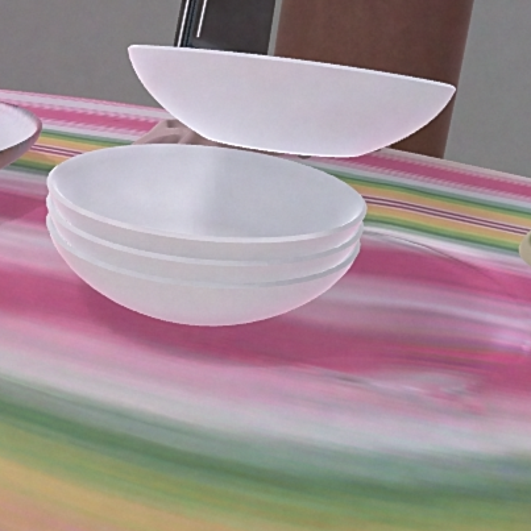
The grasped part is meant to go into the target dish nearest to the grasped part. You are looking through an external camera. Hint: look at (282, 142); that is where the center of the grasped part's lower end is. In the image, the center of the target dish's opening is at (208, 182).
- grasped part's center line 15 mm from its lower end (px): (290, 81)
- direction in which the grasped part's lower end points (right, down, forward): [-0.14, 0.95, 0.27]
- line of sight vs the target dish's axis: 74.1°
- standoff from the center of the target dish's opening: 11.6 mm
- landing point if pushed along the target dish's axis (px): (275, 188)
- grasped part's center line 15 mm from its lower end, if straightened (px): (290, 81)

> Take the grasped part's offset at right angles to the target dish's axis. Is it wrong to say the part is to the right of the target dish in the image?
No

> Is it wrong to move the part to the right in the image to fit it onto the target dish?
Yes

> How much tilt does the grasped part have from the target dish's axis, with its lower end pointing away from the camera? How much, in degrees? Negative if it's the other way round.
-5.4

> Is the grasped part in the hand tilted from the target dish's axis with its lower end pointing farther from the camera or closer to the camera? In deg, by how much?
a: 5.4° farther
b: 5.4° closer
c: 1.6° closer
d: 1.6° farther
b
